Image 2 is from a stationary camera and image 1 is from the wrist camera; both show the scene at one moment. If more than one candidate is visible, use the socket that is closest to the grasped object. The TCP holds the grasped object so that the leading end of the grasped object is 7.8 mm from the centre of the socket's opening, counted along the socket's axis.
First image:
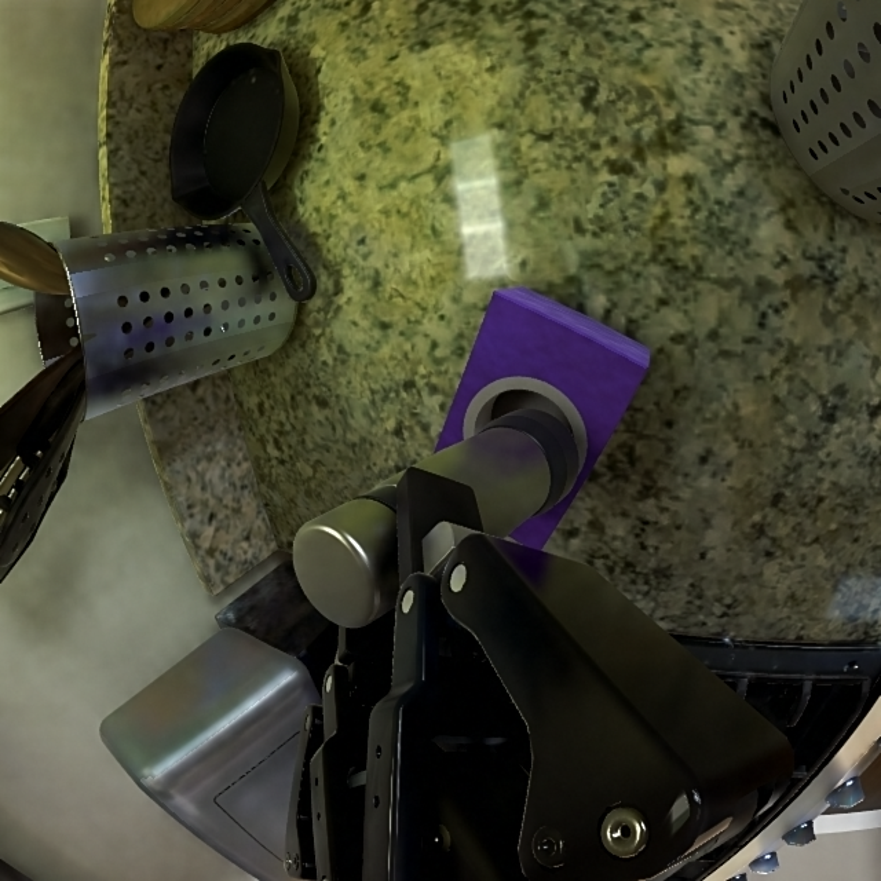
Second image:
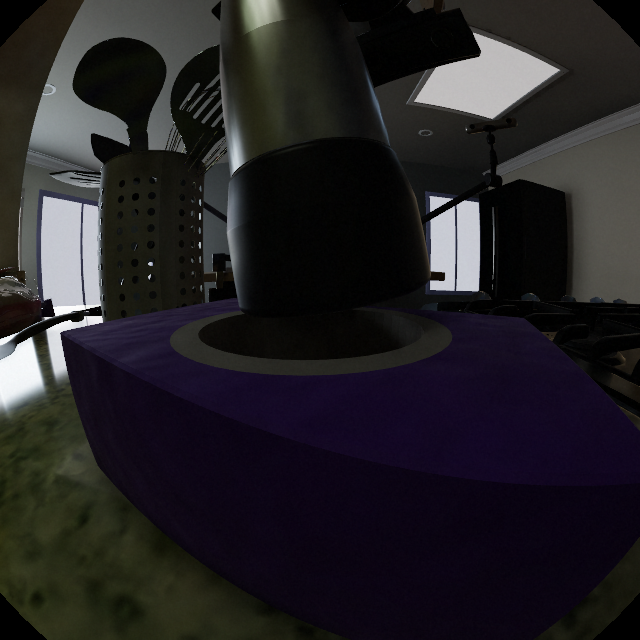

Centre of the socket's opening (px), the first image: (522, 440)
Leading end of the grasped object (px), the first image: (531, 458)
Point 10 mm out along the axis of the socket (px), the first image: (516, 447)
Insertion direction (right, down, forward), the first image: [0.45, -0.35, 0.82]
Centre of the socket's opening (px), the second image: (310, 324)
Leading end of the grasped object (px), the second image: (335, 290)
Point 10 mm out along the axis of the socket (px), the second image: (310, 284)
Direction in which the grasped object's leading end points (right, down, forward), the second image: [0.18, 0.95, 0.26]
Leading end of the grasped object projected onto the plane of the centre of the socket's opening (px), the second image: (335, 319)
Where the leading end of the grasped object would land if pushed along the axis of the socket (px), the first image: (535, 452)
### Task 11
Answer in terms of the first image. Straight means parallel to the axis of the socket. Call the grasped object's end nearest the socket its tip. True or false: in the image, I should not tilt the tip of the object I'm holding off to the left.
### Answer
False
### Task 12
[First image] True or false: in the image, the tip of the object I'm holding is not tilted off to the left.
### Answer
True
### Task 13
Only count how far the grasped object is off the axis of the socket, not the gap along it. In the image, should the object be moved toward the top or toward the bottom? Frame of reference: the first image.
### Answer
Top
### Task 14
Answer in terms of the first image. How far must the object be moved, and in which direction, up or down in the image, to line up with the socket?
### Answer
5.6 mm up
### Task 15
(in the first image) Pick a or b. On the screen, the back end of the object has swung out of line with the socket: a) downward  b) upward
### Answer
b
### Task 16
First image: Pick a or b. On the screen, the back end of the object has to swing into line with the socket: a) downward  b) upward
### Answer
a
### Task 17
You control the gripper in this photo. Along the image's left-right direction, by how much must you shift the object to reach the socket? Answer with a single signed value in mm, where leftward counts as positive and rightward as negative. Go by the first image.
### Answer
+7.6 mm
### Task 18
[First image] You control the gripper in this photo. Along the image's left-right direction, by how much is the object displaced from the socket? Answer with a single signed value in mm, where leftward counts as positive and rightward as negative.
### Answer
-7.6 mm
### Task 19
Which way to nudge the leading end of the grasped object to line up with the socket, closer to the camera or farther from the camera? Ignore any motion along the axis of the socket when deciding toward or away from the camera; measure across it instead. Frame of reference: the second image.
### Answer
Closer
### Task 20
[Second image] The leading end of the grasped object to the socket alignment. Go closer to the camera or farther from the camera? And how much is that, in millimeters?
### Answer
6.9 mm closer
